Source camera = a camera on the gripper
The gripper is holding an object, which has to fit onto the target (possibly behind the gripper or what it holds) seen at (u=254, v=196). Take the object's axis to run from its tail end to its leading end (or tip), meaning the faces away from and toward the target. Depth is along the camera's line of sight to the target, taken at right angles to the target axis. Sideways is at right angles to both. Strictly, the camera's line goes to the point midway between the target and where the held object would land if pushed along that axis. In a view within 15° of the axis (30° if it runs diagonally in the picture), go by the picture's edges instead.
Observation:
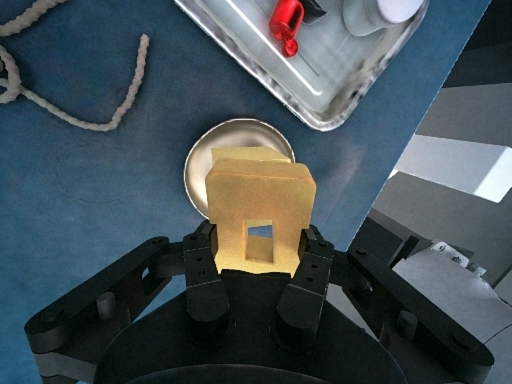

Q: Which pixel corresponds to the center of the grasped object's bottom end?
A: (259, 217)
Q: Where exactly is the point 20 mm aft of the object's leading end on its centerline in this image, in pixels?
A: (258, 233)
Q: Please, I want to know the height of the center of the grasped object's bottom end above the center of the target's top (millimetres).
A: 26.7
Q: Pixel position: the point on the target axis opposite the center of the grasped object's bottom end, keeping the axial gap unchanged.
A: (261, 209)
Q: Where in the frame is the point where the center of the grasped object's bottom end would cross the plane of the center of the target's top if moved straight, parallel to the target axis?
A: (252, 203)
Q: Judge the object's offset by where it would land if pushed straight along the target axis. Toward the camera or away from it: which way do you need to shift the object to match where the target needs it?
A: Toward
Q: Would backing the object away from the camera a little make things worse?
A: Yes
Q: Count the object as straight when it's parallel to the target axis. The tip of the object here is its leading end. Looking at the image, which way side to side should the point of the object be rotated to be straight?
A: Left
